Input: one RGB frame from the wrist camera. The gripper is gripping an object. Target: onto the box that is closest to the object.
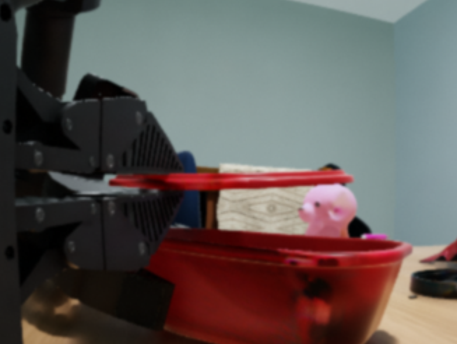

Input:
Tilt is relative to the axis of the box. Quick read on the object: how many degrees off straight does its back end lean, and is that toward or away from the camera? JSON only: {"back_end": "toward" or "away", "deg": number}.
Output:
{"back_end": "toward", "deg": 5}

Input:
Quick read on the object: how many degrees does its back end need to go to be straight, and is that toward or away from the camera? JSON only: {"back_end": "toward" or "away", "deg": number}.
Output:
{"back_end": "away", "deg": 5}

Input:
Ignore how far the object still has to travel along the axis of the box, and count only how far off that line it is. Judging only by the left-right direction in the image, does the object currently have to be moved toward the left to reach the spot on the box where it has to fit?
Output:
No

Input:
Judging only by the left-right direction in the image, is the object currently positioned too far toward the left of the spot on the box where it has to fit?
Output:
Yes

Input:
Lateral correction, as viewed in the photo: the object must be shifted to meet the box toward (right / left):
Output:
Right

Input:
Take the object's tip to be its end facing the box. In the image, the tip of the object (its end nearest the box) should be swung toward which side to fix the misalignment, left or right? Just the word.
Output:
left
